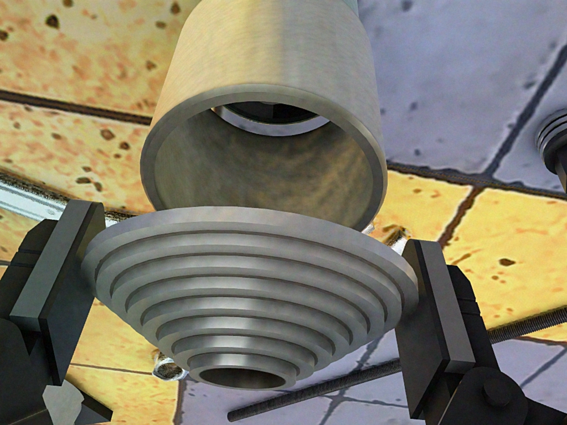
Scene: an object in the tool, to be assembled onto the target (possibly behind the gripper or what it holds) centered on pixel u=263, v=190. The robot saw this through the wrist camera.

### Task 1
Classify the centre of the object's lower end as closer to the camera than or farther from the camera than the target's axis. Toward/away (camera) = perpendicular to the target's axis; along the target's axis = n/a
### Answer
closer
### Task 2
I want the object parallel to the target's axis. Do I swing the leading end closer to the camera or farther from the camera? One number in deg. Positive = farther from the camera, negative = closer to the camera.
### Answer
12
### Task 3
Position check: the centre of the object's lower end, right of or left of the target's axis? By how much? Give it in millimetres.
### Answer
1 mm left
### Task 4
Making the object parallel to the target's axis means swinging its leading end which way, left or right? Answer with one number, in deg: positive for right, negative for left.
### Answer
0
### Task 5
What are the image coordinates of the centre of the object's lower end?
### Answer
(251, 287)
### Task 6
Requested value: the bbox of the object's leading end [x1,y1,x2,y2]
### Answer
[85, 204, 417, 336]
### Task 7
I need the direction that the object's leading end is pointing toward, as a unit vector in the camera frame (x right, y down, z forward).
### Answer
[0.06, -0.87, 0.50]
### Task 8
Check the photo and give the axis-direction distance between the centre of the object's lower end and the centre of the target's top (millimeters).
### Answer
35
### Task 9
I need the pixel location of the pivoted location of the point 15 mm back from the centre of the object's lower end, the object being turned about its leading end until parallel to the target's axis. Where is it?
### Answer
(246, 345)
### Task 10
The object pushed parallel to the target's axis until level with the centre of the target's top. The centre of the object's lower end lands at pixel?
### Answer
(262, 181)
